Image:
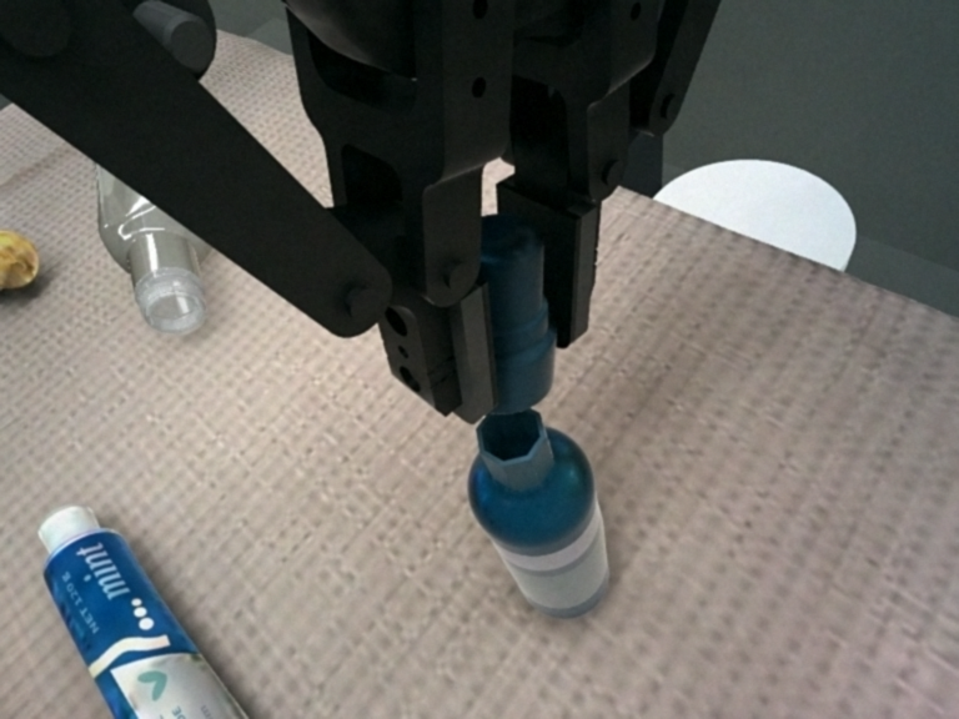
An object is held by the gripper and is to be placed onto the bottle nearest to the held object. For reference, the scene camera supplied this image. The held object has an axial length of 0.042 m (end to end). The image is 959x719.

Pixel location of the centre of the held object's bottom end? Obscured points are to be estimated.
(503,378)
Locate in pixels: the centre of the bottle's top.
(510,432)
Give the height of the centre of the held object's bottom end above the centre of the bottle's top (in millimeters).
17.7 mm
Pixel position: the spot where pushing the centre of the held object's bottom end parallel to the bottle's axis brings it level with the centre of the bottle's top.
(515,413)
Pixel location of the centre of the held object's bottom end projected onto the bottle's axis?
(497,399)
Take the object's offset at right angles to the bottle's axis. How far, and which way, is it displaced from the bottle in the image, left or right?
3.1 mm right
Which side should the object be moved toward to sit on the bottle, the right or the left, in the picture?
left
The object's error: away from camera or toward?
Away from the camera.
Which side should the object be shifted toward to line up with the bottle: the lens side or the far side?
the lens side
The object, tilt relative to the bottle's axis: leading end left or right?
Left
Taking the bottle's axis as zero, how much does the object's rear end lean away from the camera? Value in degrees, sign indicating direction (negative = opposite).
7
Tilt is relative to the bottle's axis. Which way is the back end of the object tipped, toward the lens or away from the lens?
Away from the lens
